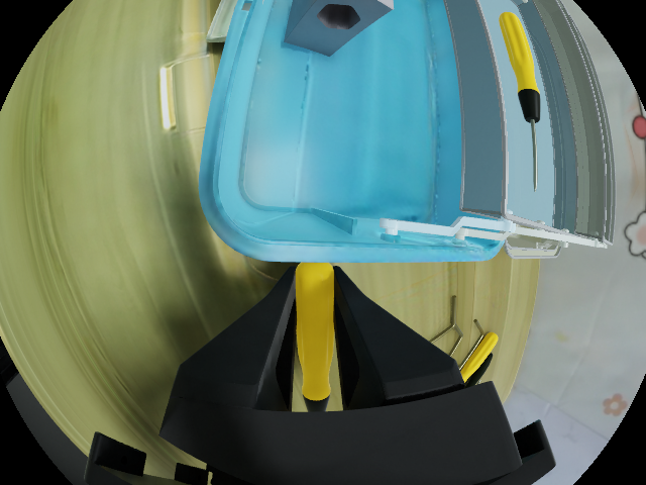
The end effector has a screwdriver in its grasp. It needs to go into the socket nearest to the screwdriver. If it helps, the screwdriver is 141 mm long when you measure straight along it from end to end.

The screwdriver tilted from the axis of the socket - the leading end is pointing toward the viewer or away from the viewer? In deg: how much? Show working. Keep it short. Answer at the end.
Leading end at [314, 259]
50 mm back along its center line: [315, 354]
If it were straight, that would be at [308, 355]
The difference has a component of 0.9 px away from the viewer
At about 1.09 px/mm, that's 0.9 / 1.09 = 0.8 mm
Its back end leans asin(0.8 / 50) = 1° that way, so its leading end points toward the viewer
=> 1° toward
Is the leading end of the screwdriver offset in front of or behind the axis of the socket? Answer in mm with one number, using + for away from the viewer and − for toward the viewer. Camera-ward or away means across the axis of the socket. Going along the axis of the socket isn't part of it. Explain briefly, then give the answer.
Leading end at [314, 259], socket at [338, 17]
Gap along the axis ≈ 129.4 mm
Pushed straight in, it lands at [334, 16]
Its miss has a component of 0.8 px toward the viewer
Scale that way ≈ 1.16 px/mm
Offset = 0.8 / 1.16 = 0.7 mm
=> -0.7
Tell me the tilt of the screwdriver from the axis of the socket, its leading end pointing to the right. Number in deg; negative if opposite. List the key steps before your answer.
Leading end at [314, 259]
50 mm back along its center line: [315, 354]
If it were straight, that would be at [308, 355]
The difference has a component of 7.5 px to the right
At about 1.97 px/mm, that's 7.5 / 1.97 = 3.8 mm
Its back end leans asin(3.8 / 50) = 4° that way, so its leading end points to the left
=> -4
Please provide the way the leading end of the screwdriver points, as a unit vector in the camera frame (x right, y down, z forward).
[0.00, -0.99, -0.16]
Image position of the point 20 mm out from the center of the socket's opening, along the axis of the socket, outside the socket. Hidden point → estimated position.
[336, 42]
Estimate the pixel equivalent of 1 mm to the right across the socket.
1.9
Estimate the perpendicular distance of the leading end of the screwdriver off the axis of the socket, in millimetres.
2.2
